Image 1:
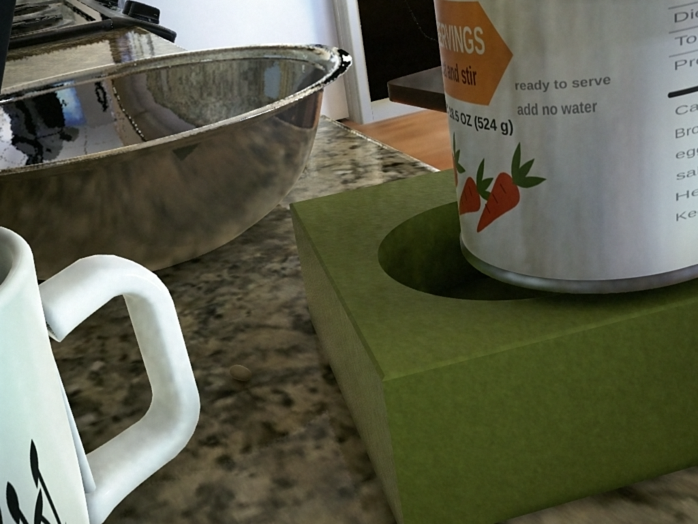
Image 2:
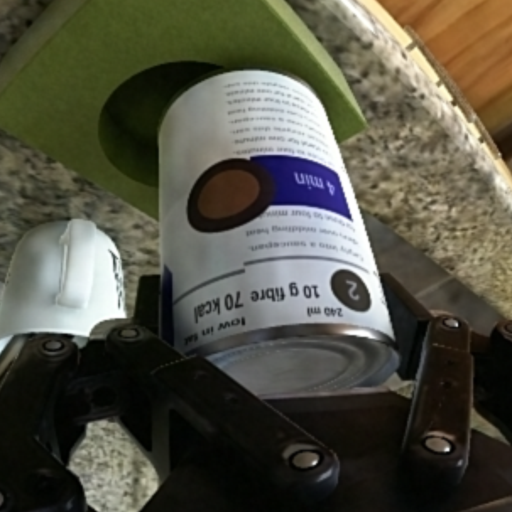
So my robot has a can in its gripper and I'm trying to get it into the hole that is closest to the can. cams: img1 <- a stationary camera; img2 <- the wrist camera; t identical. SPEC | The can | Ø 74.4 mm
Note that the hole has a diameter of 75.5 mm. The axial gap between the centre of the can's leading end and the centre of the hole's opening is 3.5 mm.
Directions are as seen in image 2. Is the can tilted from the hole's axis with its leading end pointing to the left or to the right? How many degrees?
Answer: Right, 1°
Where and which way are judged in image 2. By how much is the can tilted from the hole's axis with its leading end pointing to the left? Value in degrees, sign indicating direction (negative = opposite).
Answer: -1
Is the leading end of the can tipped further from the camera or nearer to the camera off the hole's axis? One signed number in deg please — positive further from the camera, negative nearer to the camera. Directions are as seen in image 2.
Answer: 0
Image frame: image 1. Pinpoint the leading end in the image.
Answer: (599, 231)
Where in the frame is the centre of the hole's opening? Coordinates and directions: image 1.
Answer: (509, 238)
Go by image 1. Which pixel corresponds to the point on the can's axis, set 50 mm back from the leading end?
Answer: (590, 43)
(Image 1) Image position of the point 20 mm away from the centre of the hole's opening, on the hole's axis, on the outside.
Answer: (504, 172)
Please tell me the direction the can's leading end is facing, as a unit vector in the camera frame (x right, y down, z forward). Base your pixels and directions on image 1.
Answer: [0.16, 0.91, 0.39]
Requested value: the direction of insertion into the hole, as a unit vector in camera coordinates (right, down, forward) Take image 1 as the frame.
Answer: [0.15, 0.91, 0.40]
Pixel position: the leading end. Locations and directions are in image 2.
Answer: (243, 135)
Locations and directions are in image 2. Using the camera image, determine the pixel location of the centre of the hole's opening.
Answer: (184, 133)
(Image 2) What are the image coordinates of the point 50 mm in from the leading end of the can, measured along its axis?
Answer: (259, 225)
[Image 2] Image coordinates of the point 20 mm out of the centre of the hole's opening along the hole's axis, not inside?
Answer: (187, 165)
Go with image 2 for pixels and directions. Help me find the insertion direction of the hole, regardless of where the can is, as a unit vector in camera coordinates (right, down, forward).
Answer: [-0.04, -0.84, 0.55]
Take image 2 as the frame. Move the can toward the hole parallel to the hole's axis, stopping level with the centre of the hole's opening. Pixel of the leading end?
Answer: (242, 130)
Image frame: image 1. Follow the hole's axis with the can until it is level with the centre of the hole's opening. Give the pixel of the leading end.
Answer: (599, 243)
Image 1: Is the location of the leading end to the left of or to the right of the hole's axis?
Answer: Right
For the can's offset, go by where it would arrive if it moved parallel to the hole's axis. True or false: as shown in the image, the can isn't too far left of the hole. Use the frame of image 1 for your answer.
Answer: True
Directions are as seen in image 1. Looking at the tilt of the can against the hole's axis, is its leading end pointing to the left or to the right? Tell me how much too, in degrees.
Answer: Right, 1°
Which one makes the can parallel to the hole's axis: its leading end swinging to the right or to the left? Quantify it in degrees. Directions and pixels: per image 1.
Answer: Left, 1°
